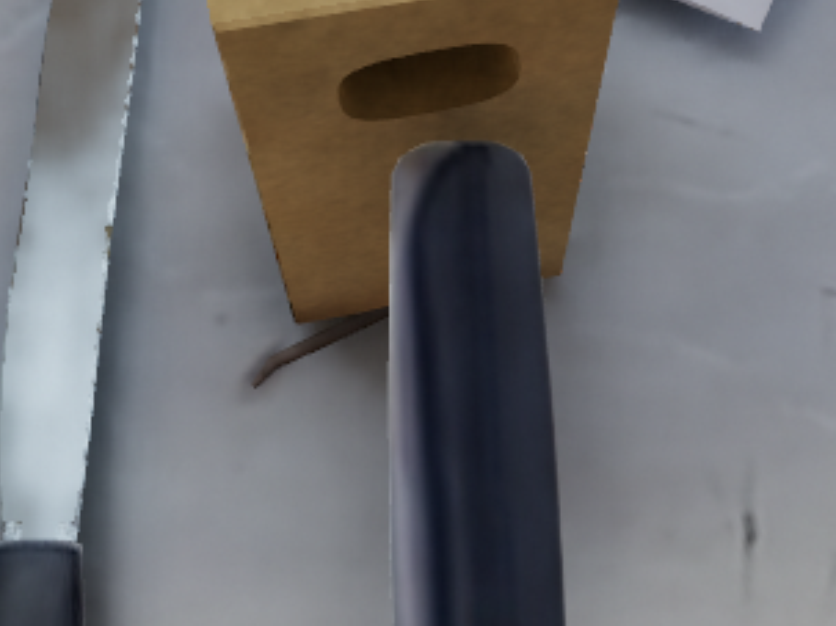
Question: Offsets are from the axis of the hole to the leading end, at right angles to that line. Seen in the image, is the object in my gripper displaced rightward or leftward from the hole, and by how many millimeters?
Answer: Rightward, 1.3 mm

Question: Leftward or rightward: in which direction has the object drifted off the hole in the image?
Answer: Rightward

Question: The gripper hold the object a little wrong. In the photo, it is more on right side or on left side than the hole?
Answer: Right side

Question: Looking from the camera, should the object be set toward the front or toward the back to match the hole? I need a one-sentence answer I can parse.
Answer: It should be set toward the front.

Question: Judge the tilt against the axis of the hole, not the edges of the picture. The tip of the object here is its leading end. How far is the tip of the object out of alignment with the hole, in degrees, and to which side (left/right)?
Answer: 10 degrees, right

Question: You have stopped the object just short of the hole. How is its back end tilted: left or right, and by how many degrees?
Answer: Left, 10°
